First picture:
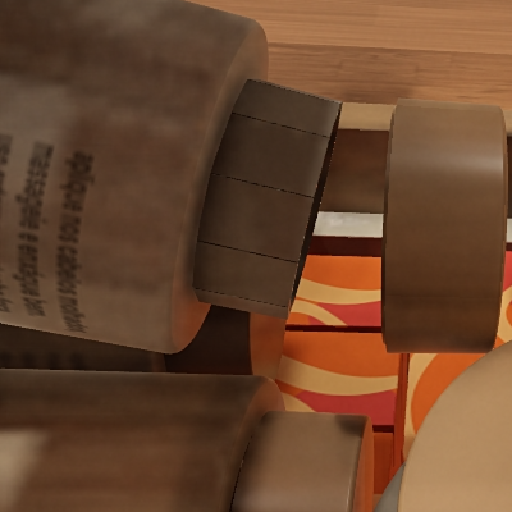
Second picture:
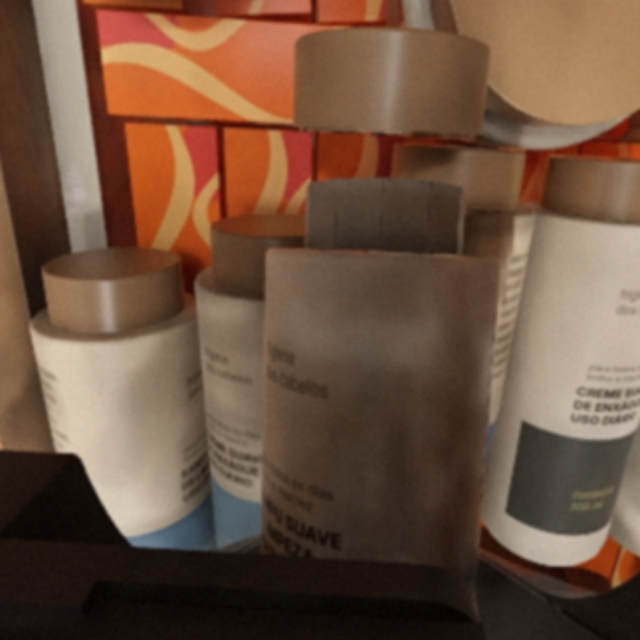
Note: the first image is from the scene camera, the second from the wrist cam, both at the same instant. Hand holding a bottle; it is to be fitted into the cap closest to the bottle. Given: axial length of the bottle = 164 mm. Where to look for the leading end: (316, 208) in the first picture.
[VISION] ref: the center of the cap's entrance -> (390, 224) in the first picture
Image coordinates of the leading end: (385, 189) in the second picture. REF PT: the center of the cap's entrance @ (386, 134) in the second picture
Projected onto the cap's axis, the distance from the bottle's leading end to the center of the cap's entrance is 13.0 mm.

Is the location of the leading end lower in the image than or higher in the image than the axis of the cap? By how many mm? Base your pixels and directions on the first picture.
2.3 mm higher

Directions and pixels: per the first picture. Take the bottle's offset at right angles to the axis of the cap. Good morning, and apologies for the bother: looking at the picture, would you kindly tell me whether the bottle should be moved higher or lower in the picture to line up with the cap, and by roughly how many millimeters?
Lower, by 2.3 mm

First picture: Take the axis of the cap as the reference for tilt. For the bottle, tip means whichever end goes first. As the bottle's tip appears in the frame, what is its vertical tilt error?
Tip tilted down

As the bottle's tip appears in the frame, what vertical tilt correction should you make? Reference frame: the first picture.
Tip tilted up

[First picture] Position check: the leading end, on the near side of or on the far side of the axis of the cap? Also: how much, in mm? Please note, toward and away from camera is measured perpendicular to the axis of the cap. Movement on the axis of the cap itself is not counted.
1.8 mm to the near side

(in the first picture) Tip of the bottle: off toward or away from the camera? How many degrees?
Away, 6.6°

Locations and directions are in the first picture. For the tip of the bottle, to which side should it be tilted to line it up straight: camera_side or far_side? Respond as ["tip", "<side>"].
["tip", "camera_side"]
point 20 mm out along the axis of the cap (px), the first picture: (277, 220)
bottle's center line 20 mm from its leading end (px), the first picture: (200, 182)
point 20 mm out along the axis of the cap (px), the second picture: (381, 216)
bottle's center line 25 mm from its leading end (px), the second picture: (380, 289)
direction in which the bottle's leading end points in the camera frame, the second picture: [0.04, -0.99, -0.12]
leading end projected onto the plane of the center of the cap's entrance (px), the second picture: (388, 134)
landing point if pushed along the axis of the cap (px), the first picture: (390, 211)

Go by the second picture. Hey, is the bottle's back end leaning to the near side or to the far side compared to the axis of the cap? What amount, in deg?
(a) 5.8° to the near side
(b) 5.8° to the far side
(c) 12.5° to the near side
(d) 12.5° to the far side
c

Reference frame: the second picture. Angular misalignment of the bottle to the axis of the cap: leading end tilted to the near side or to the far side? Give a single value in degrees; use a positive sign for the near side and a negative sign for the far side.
-12.5

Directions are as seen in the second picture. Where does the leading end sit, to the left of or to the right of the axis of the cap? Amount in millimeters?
0.6 mm right
